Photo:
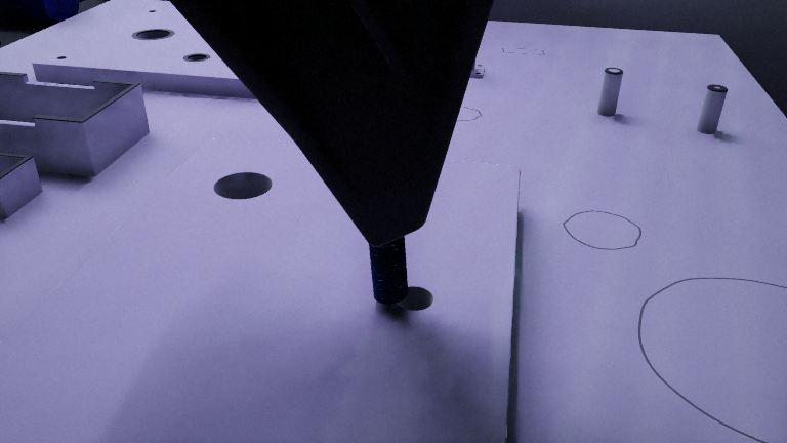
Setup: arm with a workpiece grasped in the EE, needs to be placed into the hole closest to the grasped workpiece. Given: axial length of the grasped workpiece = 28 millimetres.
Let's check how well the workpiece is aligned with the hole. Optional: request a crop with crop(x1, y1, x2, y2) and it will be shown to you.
crop(320, 240, 460, 380)
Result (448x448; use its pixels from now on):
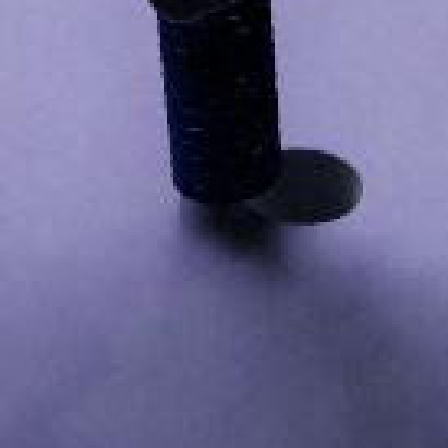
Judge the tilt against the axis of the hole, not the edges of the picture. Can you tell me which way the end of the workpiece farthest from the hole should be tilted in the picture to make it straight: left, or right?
Right
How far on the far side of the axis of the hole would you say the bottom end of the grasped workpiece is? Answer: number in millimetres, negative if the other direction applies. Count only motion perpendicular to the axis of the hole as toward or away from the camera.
-2
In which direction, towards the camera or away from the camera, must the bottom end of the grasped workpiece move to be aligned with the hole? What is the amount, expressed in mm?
2 mm away
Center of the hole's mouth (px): (301, 184)
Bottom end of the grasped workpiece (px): (227, 173)
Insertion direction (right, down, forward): [-0.02, 0.86, 0.51]
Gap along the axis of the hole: 2 mm
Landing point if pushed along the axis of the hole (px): (226, 201)
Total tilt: 5°
